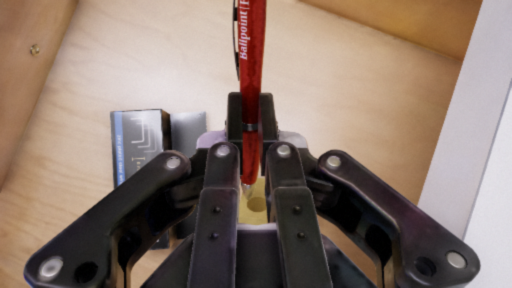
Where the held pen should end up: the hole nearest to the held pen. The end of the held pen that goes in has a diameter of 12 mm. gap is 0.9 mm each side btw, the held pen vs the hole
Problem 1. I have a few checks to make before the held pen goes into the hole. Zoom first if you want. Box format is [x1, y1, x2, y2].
[200, 120, 300, 220]
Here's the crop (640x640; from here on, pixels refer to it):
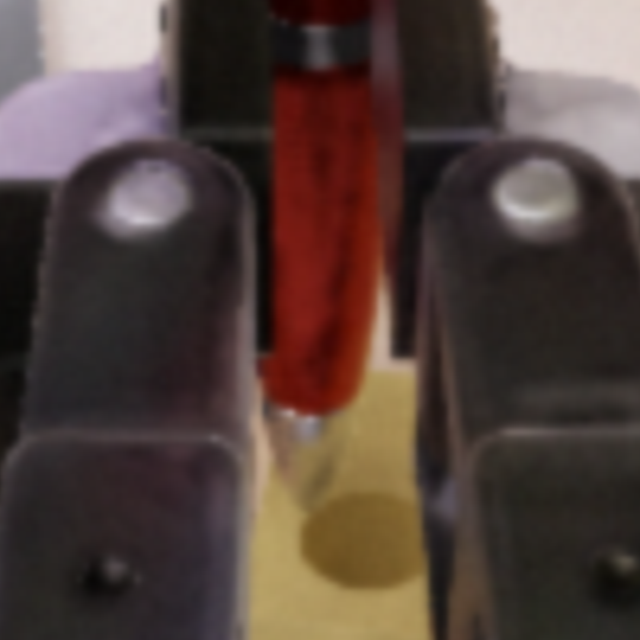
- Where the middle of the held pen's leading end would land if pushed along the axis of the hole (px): (309, 520)
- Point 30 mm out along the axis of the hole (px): (374, 287)
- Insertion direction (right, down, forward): [-0.01, 0.85, 0.53]
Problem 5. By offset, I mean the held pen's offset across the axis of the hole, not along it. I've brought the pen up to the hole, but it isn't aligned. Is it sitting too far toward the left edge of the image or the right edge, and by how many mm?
The left edge, 5.7 mm
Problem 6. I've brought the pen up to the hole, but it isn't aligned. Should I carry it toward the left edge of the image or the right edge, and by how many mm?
The right edge, 5.7 mm
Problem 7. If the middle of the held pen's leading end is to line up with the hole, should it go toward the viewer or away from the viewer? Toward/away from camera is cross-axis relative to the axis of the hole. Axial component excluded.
Toward
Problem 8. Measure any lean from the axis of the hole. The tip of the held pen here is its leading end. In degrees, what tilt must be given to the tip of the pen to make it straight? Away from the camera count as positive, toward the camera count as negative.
-2°
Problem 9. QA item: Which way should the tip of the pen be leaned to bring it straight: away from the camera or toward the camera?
The tip should be leaned 2° toward the camera.
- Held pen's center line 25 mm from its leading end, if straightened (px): (310, 291)
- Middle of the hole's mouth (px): (368, 539)
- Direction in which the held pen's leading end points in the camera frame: [-0.03, 0.83, 0.56]
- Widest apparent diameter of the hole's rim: 140 px
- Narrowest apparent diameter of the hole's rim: 98 px
